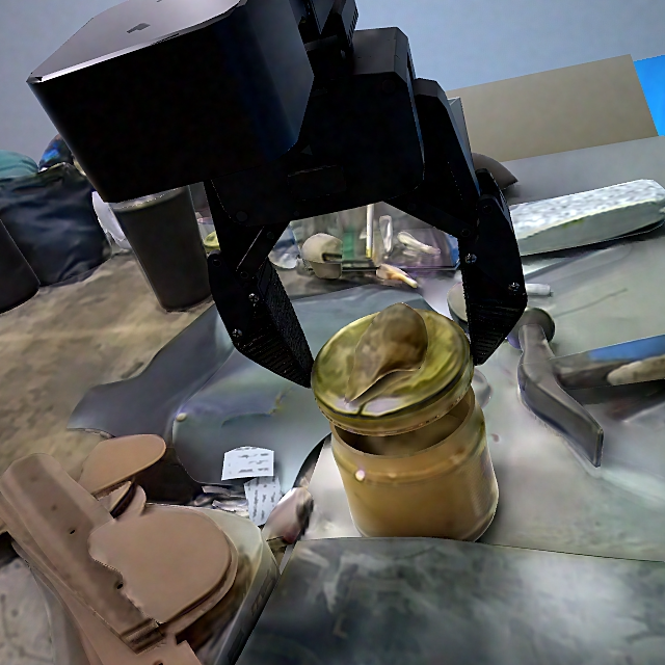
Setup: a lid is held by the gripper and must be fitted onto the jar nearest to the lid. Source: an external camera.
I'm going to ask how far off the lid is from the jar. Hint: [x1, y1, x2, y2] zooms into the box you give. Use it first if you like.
[240, 230, 490, 480]
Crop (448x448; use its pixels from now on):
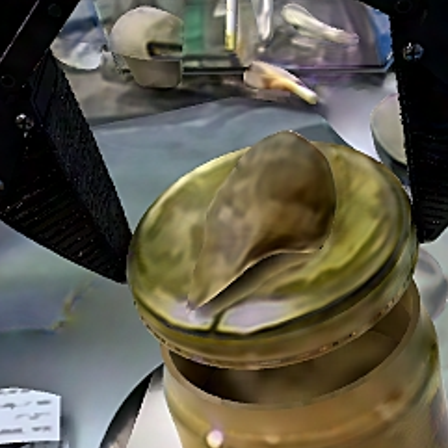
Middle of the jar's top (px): [286, 314]
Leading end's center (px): [272, 257]
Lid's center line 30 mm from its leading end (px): [248, 179]
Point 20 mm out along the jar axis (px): [272, 261]
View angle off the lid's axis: 48 degrees
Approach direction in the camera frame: [0.25, 0.83, 0.50]
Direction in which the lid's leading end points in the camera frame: [0.27, 0.75, 0.60]
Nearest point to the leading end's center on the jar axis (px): [271, 257]
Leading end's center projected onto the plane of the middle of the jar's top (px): [286, 313]
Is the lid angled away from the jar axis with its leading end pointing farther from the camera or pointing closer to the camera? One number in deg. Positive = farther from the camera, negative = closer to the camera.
7
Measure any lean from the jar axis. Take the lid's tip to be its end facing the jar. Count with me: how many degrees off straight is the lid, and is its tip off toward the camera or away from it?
7 degrees, away from the camera.
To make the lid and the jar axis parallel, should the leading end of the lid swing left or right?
Left
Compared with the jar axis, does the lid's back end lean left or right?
Left
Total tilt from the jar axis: 7 degrees
